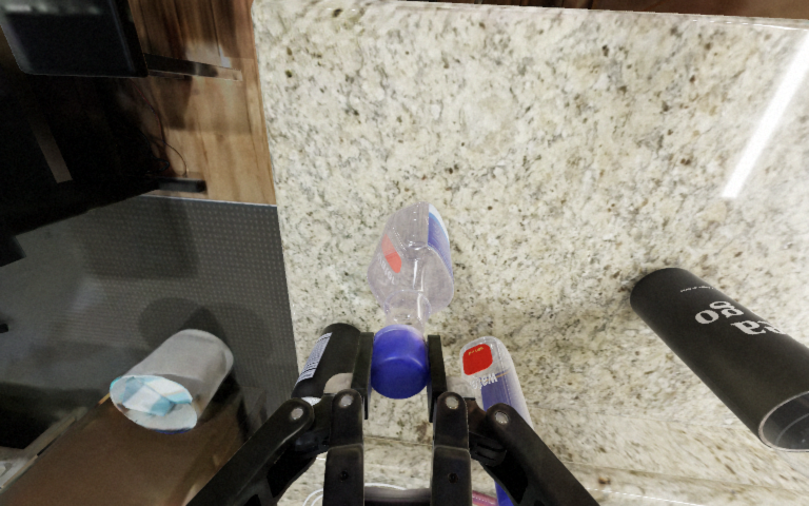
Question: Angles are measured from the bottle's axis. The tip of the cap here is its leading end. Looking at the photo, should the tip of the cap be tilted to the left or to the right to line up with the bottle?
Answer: To the right.

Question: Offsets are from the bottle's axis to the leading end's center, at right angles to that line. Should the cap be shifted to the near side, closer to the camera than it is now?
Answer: No

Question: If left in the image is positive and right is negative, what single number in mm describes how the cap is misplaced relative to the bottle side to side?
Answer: +1.9 mm

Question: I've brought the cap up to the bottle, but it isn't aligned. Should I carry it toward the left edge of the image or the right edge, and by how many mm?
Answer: The right edge, 1.9 mm

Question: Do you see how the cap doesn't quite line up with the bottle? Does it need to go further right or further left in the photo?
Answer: It needs to go further right.
